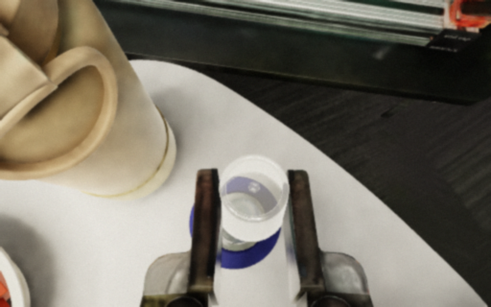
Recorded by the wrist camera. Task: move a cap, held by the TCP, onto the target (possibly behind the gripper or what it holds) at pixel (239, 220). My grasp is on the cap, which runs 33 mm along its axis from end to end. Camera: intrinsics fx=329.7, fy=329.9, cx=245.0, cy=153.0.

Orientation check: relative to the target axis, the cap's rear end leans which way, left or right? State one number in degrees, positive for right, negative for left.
-3.0

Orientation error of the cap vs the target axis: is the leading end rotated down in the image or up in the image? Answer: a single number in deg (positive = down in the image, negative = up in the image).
6.4

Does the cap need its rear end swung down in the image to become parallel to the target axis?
Yes

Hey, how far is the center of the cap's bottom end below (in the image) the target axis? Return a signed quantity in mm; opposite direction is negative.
-5.8

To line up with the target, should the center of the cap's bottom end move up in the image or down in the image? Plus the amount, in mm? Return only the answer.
Down, 5.8 mm

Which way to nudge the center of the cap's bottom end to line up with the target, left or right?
Left

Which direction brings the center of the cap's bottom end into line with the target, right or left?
Left

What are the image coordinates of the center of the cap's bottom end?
[251, 205]

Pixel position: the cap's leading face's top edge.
[251, 171]

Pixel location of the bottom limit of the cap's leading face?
[251, 241]

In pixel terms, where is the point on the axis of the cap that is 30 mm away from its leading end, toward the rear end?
[253, 189]

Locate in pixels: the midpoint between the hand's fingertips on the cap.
[252, 182]

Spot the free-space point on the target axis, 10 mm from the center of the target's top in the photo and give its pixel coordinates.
[241, 220]

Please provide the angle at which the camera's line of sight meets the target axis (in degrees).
2.7°

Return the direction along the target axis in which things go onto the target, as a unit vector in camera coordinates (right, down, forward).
[-0.06, 0.21, 0.98]

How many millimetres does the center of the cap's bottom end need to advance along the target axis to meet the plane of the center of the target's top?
Hard to tell from nearly end-on: probably 0 to 10 mm. A look from the side would settle it.

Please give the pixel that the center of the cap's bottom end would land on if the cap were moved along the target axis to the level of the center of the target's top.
[250, 205]
